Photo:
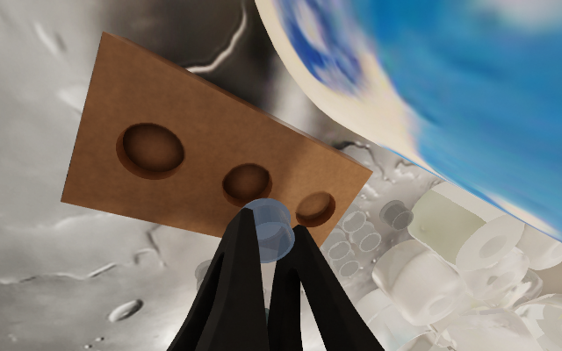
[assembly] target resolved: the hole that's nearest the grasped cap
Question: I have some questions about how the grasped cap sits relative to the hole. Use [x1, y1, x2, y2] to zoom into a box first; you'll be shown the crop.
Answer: [210, 120, 340, 250]
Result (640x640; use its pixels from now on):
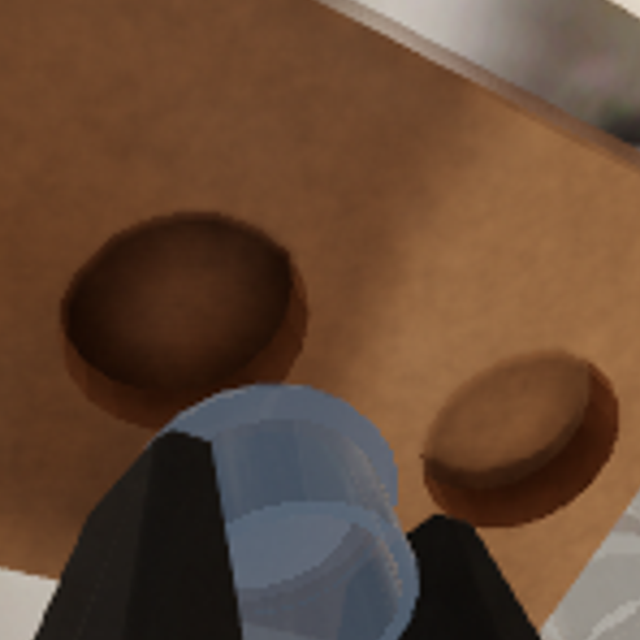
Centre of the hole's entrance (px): [187, 326]
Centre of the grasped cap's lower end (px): [260, 497]
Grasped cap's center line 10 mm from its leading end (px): [283, 579]
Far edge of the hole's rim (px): [217, 425]
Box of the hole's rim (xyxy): [58, 211, 308, 430]
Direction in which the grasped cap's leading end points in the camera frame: [-0.25, -0.44, 0.87]
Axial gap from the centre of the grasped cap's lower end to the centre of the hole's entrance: 24.9 mm

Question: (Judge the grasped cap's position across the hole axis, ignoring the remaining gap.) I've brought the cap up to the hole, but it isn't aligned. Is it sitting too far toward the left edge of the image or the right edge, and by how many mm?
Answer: The right edge, 1.9 mm

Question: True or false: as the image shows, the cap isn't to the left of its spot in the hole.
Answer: True

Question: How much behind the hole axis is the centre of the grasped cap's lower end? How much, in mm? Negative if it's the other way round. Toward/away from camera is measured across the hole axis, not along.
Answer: 3.2

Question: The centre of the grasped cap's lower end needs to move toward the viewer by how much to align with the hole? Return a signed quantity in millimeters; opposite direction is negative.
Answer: 3.2

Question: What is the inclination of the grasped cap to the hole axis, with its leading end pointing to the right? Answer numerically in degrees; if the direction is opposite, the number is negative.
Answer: 1.0
